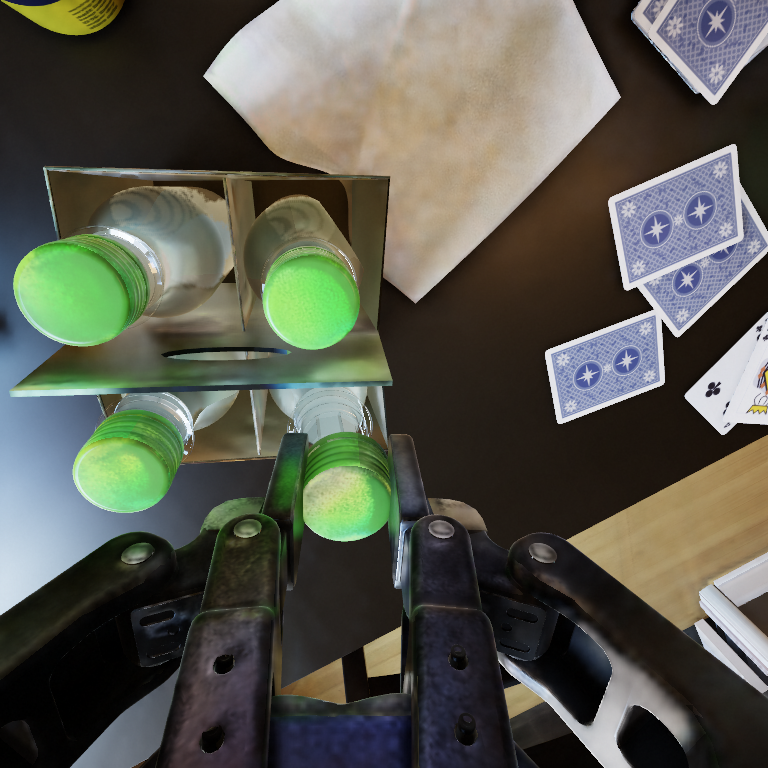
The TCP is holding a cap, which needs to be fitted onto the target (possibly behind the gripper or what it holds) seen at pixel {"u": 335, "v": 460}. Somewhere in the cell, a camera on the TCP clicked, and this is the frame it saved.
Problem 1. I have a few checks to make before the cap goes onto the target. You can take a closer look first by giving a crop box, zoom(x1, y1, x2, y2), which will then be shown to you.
zoom(260, 380, 410, 530)
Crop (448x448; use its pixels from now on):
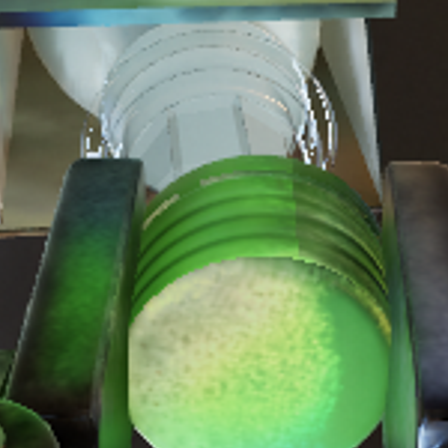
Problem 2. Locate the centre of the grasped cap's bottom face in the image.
(256, 263)
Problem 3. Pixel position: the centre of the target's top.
(225, 241)
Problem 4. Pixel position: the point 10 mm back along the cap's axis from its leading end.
(258, 325)
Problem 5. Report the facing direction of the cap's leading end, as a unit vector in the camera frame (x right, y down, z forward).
[-0.09, -0.41, 0.91]
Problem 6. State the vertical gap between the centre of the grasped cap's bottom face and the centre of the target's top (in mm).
4.9
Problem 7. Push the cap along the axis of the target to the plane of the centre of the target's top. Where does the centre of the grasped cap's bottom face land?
(251, 238)
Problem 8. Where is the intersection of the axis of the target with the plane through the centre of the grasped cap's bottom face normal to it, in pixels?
(229, 267)
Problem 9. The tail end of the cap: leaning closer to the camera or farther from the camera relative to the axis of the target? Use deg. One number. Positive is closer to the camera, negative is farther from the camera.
-1
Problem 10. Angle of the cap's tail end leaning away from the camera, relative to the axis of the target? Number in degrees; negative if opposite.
1
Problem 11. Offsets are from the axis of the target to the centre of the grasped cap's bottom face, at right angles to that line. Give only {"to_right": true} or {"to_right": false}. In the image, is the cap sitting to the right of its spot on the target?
{"to_right": true}
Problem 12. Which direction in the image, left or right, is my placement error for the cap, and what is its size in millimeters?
Right, 2.7 mm
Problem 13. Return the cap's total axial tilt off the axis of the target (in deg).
5
